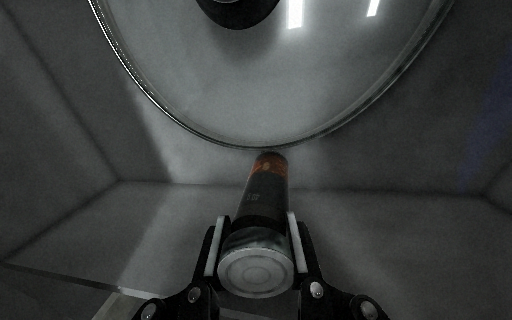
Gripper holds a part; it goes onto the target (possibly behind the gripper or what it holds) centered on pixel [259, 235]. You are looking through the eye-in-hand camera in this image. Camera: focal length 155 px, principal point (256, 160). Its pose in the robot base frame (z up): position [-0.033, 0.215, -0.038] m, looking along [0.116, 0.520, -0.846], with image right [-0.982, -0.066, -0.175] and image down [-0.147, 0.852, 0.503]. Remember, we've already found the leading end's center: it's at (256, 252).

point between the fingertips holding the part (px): (256, 218)
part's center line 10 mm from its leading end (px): (256, 270)
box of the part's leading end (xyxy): [222, 226, 291, 273]
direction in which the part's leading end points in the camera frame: [0.01, -0.40, 0.92]
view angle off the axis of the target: 57°
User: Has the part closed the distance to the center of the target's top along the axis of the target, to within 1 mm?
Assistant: no
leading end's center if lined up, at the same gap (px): (255, 256)
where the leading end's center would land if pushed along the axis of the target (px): (260, 231)
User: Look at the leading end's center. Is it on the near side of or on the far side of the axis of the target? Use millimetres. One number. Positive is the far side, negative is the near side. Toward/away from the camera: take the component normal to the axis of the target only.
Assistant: -4.3
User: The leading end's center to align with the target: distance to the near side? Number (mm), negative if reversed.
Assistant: -4.3
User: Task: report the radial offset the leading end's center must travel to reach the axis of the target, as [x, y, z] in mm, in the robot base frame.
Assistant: [0.0, 4.3, 0.0]
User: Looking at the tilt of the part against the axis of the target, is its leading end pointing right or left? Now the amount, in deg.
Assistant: left, 9°
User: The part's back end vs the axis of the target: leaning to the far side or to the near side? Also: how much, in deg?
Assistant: near side, 8°
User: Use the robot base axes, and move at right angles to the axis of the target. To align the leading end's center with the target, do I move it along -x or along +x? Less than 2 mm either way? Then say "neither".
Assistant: neither
